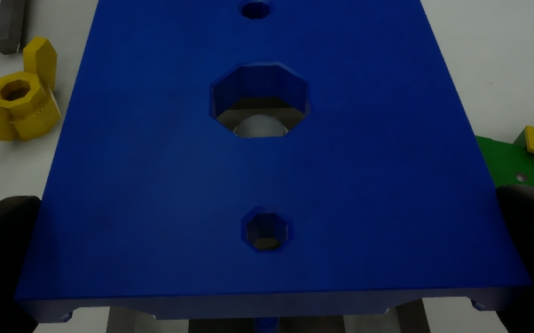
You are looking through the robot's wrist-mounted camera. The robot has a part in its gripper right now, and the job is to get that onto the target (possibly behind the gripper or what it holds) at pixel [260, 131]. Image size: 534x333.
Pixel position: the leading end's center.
(261, 131)
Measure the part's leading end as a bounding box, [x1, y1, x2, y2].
[37, 10, 508, 324]
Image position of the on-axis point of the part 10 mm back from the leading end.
(260, 104)
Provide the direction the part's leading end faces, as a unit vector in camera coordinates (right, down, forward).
[0.04, 0.63, 0.77]
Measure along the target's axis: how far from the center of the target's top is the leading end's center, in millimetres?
2.2 mm
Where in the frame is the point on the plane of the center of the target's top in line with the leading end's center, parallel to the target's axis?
(261, 137)
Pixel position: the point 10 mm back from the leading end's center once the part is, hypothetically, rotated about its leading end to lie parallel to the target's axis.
(260, 103)
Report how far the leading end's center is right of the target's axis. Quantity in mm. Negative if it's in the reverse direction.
0.2
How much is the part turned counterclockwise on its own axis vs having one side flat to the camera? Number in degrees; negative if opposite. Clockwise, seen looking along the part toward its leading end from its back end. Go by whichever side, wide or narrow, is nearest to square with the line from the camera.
1
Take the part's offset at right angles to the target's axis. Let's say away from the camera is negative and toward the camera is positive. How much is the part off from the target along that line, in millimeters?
+1.9 mm
